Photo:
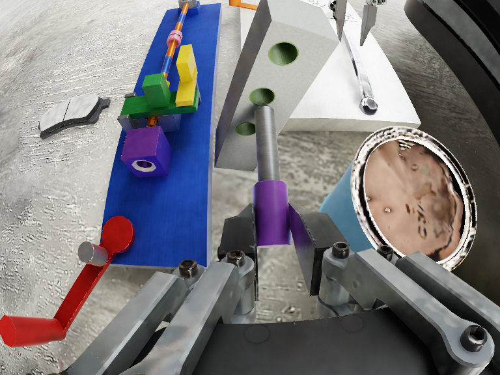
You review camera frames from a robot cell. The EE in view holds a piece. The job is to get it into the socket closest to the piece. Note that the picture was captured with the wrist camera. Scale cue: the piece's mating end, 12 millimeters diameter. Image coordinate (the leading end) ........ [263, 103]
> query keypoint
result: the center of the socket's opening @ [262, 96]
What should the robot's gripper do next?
Swing the piece's tail end 6 degrees toward the camera, pivoting on its leading end. Shift the piece 0.57 cm toward the camera. Then push it straight in.

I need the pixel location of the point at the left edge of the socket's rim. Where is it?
[250, 98]

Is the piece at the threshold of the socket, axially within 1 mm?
yes

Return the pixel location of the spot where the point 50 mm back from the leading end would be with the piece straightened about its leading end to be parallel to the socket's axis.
[270, 175]

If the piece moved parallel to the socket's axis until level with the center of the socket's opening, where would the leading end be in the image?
[263, 103]
